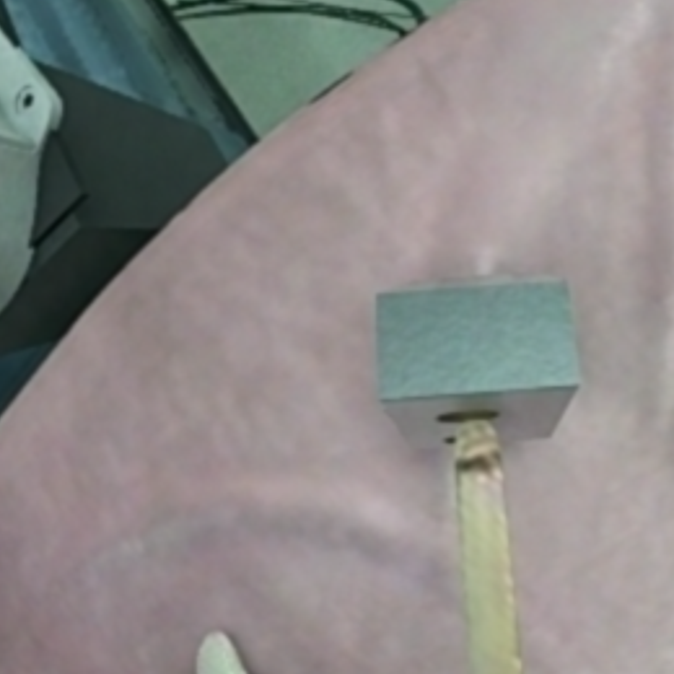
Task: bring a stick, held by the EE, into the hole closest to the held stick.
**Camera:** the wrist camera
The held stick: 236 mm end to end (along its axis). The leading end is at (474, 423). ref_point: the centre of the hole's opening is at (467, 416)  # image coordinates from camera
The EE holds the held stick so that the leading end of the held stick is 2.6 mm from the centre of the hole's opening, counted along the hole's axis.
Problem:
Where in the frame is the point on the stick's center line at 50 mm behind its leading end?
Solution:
(488, 579)

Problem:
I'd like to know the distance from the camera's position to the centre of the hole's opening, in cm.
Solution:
19.9 cm

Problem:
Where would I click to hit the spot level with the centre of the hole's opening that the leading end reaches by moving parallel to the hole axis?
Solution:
(474, 416)

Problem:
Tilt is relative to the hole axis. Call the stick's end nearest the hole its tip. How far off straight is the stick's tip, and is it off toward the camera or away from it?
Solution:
11°, away from the camera

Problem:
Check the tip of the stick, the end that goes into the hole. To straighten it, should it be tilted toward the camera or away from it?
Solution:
Toward the camera

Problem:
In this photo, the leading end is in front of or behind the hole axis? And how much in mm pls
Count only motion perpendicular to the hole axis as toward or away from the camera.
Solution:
Can't tell exactly from this view: somewhere between 9.0 mm in front and 7.0 mm behind. A closer look or another angle would help.
